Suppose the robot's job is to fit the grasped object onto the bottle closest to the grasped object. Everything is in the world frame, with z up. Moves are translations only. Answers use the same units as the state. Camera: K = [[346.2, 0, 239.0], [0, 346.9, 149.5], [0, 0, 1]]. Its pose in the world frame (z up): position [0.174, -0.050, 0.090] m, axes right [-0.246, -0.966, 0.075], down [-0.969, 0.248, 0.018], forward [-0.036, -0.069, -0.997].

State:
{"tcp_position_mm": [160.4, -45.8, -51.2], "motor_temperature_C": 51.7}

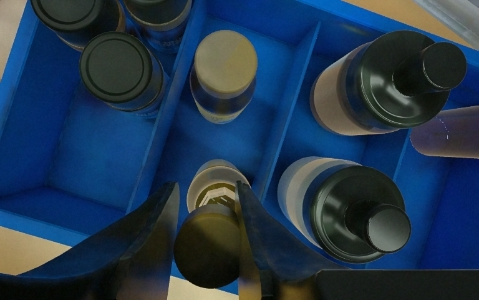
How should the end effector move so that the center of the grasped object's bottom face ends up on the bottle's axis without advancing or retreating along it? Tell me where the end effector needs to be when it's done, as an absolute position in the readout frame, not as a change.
[165.7, -51.2, -51.2]
